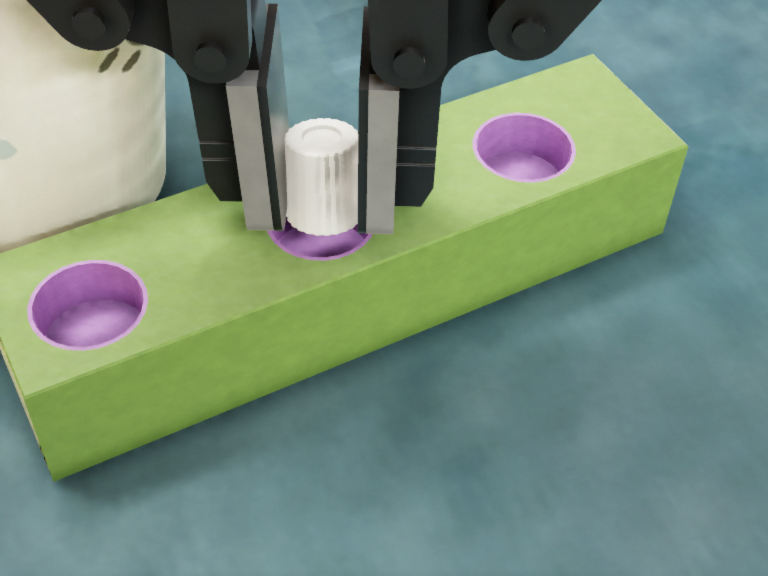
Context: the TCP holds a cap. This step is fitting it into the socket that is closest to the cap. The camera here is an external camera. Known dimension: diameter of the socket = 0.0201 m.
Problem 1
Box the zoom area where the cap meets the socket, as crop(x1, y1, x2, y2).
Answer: crop(250, 100, 440, 290)
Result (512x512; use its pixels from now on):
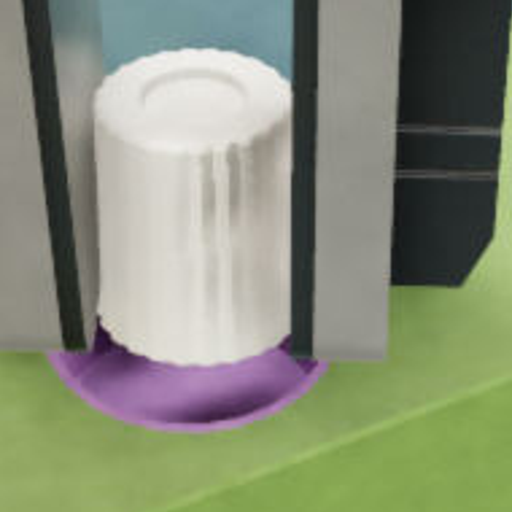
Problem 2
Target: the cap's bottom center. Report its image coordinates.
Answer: [201, 309]
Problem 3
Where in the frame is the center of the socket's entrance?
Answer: [191, 322]
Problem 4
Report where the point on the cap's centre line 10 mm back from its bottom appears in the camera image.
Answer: [197, 192]
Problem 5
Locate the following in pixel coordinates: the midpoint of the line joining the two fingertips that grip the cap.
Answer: [195, 192]
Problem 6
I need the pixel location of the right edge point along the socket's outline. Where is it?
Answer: [329, 320]
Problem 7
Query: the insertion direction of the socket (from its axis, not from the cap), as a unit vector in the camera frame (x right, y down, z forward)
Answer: [-0.03, 0.66, 0.75]
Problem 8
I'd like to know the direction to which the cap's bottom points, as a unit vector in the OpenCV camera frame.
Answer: [0.00, 0.79, 0.61]
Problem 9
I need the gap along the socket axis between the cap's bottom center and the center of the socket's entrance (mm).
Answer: 1.8
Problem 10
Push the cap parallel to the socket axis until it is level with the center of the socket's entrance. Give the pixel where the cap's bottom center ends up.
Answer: [201, 326]
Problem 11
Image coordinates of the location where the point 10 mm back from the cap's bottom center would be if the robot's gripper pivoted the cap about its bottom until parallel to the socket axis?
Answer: [199, 209]
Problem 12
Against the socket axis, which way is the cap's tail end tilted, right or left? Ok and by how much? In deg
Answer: 1° left
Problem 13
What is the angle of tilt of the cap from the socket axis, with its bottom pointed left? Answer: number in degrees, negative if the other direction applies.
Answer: -1
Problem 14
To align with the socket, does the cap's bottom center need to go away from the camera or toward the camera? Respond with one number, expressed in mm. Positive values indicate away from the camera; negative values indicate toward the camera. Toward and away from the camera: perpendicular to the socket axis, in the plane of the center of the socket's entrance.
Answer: 0.4
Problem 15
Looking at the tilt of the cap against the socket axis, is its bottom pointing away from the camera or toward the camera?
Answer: toward
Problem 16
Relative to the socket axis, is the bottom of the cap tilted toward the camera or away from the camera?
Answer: toward
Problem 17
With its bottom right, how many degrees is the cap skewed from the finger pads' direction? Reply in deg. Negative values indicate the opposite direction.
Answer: 1
